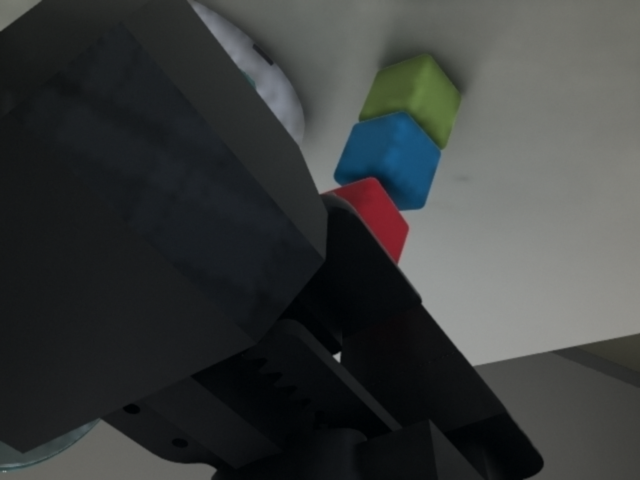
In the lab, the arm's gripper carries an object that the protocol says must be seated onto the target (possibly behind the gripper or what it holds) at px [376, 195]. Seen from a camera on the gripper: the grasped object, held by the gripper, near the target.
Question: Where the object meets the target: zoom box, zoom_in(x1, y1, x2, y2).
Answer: zoom_in(300, 100, 460, 260)
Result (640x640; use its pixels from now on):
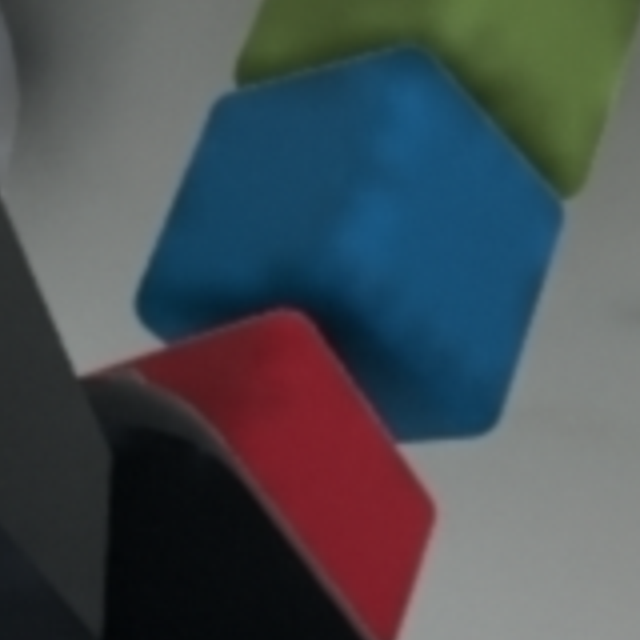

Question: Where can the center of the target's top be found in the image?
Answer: (306, 382)

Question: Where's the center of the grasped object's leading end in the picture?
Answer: (251, 438)

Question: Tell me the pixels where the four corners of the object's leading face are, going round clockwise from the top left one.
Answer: (58, 372), (302, 292), (450, 505), (208, 563)

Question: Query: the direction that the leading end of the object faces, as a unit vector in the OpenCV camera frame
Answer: [0.34, -0.71, 0.62]

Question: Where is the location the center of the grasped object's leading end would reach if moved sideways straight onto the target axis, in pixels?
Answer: (272, 472)

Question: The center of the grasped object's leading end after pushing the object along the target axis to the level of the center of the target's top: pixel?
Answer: (286, 346)

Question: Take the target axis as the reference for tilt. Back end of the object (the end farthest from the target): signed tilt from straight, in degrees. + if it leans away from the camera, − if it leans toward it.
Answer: -19°

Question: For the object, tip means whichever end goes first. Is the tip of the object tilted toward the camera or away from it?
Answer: away

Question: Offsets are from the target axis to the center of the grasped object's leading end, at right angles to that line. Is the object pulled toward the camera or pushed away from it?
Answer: pulled

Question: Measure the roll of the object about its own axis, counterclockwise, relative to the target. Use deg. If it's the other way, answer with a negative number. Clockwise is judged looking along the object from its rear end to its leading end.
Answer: -1
